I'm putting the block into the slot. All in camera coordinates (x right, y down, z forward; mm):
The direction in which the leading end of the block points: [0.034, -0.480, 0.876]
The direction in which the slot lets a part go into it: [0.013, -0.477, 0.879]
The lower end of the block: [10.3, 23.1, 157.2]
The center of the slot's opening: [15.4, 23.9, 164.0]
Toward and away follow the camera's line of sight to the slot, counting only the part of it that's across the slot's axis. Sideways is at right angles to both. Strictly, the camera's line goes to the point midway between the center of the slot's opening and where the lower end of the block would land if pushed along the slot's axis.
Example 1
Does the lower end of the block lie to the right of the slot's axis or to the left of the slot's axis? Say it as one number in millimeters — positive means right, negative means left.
-4
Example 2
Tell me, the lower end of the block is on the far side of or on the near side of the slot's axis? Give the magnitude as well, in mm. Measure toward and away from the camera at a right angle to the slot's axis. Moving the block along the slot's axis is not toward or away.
4 mm to the near side
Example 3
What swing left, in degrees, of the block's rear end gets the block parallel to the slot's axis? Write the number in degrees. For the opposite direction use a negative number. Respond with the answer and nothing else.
-1
